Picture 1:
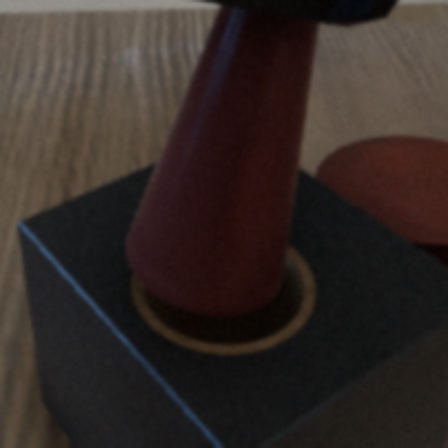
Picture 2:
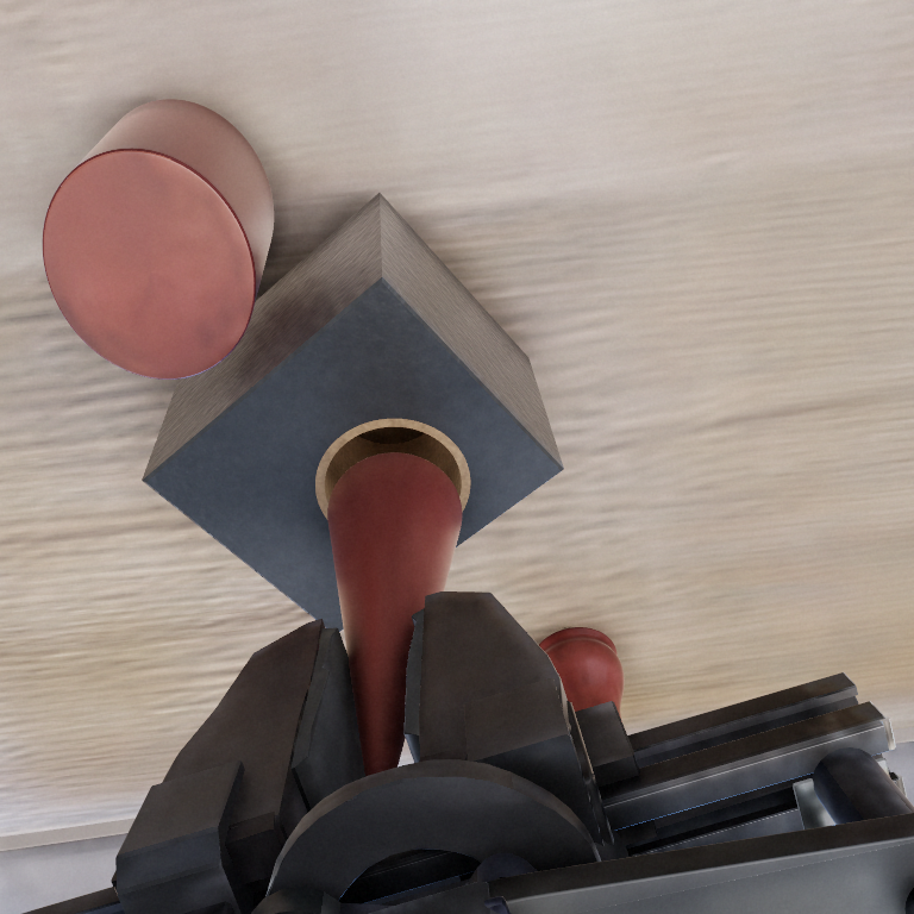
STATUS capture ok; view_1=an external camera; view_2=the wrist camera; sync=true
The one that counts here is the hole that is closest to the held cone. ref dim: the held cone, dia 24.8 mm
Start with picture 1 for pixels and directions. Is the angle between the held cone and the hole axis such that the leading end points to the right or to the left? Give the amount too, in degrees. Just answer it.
Left, 11 degrees
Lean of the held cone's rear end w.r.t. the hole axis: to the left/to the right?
Right
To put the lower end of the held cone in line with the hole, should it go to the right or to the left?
Right
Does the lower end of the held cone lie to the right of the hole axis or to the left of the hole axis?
Left
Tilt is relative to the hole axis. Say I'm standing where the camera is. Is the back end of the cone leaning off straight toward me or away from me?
Away
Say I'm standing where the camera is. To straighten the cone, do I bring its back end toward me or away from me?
Toward
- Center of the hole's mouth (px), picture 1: x=222, y=282
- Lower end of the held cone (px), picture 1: x=203, y=259
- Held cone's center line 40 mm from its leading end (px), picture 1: x=266, y=28
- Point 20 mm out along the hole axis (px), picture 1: x=226, y=182
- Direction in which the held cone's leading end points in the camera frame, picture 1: [-0.16, 0.83, 0.53]
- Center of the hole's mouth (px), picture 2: x=393, y=486
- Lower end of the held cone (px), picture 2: x=395, y=514
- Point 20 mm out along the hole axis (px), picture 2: x=395, y=549
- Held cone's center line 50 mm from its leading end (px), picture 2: x=386, y=660
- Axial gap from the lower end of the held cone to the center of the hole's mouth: 5 mm
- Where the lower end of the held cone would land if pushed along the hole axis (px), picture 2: x=394, y=499
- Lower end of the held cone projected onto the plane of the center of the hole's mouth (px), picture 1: x=203, y=282
